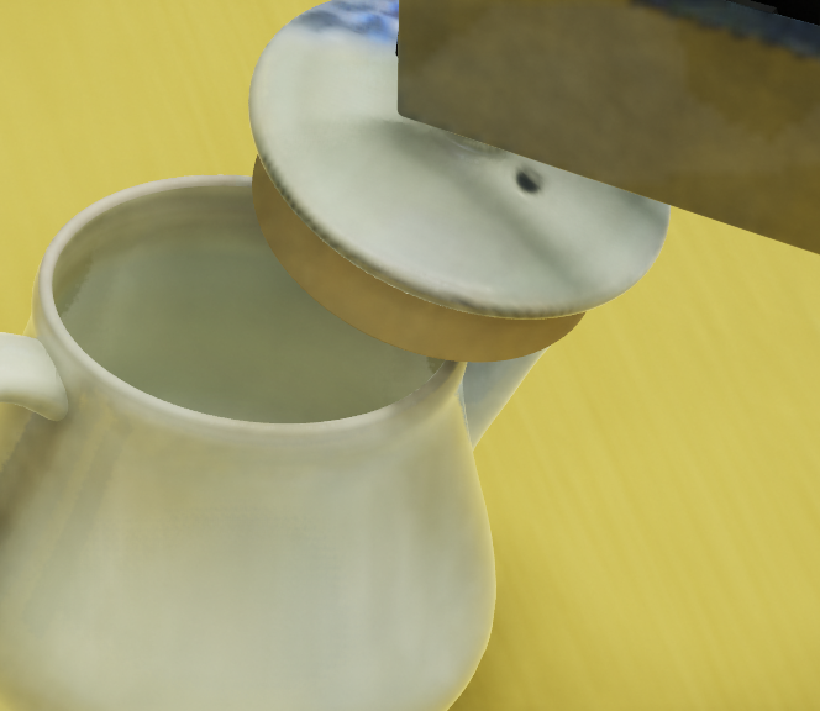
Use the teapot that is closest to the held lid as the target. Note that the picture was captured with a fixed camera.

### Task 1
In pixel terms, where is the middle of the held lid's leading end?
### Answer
(424, 227)
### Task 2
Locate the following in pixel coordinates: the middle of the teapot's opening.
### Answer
(254, 296)
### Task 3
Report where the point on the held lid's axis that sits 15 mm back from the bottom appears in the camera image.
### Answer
(459, 154)
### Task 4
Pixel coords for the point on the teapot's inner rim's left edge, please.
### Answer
(53, 262)
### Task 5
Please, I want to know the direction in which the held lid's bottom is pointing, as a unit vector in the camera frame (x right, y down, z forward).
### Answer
[-0.29, 0.66, 0.69]
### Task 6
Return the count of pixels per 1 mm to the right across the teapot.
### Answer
7.0
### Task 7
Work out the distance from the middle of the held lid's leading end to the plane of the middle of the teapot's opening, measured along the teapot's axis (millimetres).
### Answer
9.0 mm
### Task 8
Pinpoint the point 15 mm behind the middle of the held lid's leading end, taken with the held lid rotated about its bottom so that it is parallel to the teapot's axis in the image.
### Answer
(440, 140)
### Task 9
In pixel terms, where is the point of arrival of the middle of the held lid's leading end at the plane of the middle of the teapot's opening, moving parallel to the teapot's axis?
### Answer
(415, 277)
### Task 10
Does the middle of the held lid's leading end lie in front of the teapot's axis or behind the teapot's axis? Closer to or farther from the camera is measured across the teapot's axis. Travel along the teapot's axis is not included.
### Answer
Behind
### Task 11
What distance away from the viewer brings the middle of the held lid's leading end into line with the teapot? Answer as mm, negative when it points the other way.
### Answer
-11.2
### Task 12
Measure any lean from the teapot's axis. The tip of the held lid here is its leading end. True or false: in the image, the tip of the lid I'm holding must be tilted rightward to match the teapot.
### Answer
True
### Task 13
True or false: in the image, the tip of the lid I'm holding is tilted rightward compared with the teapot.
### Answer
False
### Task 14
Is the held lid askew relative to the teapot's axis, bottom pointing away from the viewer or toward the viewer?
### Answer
Away
